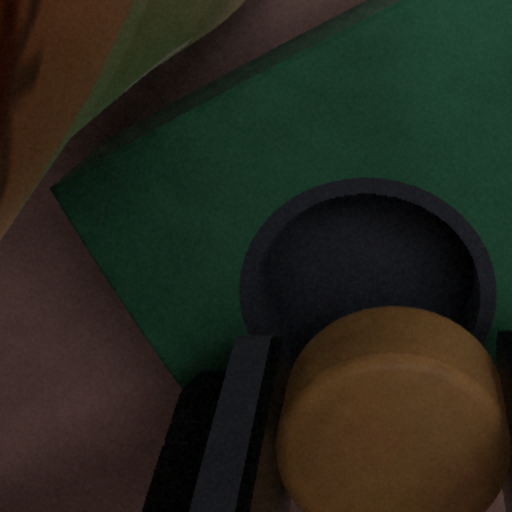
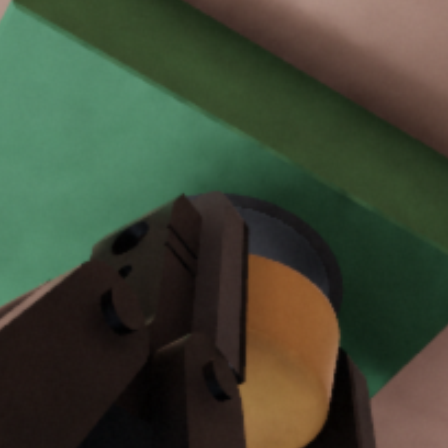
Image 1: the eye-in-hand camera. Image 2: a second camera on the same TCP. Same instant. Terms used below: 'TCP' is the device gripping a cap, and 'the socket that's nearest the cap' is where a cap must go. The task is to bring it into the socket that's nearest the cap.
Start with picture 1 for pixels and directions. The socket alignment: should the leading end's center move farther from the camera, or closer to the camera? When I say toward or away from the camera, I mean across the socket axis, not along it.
Closer

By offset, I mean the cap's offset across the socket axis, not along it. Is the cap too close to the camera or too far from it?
Too far

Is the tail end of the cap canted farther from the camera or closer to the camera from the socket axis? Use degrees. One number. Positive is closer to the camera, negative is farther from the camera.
5
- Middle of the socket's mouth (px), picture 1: [367, 300]
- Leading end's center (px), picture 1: [394, 400]
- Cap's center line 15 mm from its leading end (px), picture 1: [394, 456]
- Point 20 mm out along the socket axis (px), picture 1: [364, 365]
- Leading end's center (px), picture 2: [244, 319]
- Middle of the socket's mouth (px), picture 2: [228, 284]
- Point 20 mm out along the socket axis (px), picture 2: [212, 367]
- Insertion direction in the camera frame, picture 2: [0.10, -0.53, 0.84]
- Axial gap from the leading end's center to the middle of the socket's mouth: 16.3 mm
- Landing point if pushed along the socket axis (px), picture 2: [255, 253]
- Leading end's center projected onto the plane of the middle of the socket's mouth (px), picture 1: [393, 344]

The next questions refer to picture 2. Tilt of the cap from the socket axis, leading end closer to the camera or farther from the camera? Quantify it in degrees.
Closer, 4°
